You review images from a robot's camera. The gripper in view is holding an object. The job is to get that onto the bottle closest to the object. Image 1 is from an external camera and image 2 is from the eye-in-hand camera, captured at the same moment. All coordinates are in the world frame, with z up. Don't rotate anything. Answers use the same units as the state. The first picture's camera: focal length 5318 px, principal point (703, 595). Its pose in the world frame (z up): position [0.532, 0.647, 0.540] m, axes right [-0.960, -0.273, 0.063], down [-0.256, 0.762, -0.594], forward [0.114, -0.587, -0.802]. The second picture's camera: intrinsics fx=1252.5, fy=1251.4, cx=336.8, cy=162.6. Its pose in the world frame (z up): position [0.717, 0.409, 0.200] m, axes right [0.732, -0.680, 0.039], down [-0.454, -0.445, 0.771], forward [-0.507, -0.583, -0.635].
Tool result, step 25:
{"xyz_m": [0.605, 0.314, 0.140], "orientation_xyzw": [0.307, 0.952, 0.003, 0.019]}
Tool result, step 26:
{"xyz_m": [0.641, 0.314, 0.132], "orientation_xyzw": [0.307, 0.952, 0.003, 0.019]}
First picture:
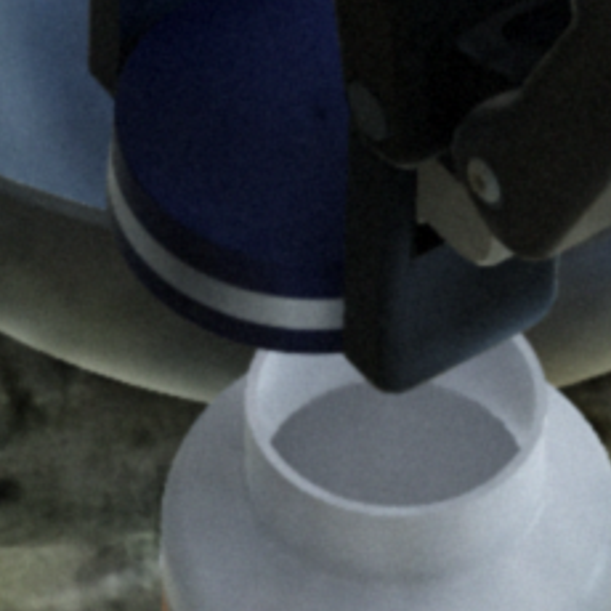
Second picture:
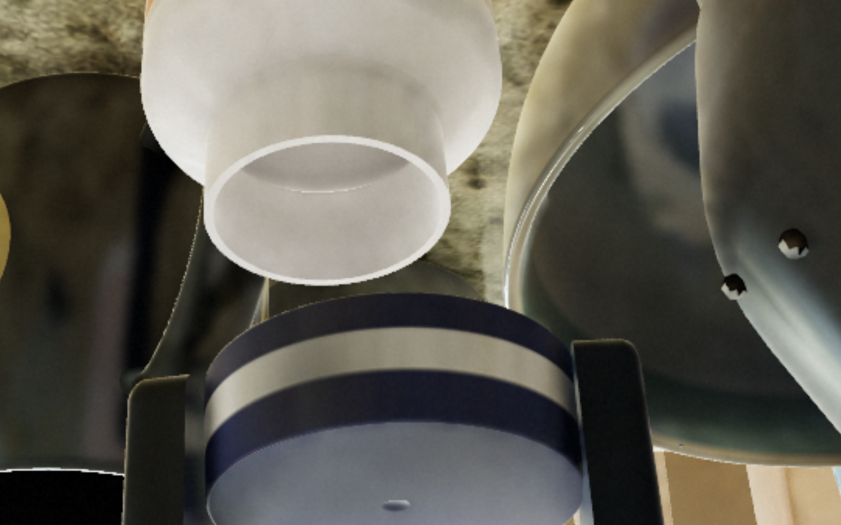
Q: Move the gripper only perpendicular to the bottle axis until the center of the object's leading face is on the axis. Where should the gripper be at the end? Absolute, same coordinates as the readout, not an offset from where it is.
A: [0.632, 0.312, 0.132]

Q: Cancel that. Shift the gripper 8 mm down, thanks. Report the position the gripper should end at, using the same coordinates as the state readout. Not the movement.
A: [0.641, 0.314, 0.124]

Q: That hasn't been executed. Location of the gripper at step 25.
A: [0.605, 0.314, 0.140]
